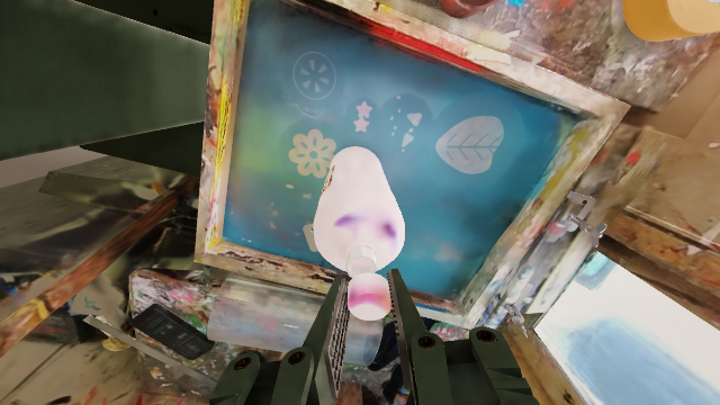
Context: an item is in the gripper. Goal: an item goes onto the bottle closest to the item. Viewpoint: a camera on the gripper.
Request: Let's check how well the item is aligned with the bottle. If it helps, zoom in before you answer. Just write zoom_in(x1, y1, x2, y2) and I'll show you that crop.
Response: zoom_in(310, 230, 430, 350)
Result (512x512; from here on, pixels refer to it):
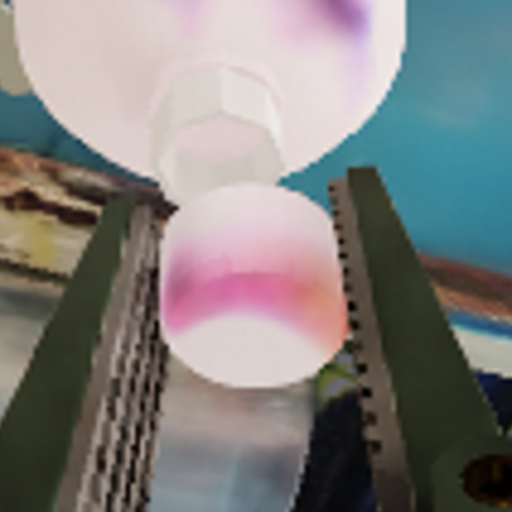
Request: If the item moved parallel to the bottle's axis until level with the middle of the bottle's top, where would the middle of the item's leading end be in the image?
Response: [245, 186]
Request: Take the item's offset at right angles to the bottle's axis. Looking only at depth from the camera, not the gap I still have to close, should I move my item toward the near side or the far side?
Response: Toward the near side.
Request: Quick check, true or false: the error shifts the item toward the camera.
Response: False
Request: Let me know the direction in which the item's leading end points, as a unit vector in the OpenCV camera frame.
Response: [-0.01, -0.44, 0.90]
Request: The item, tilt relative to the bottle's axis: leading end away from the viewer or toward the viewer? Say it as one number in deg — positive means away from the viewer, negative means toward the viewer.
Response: -2
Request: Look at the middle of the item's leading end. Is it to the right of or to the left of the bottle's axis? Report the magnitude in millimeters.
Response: 4.5 mm right
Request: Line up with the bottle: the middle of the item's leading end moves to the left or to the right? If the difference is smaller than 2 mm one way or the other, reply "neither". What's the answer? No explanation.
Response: Left
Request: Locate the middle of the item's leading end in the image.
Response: [250, 249]
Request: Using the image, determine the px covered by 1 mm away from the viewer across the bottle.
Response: 4.8
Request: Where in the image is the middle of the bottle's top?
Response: [217, 165]
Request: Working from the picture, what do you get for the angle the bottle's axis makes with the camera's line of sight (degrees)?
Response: 39
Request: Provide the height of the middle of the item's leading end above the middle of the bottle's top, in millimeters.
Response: 14.5
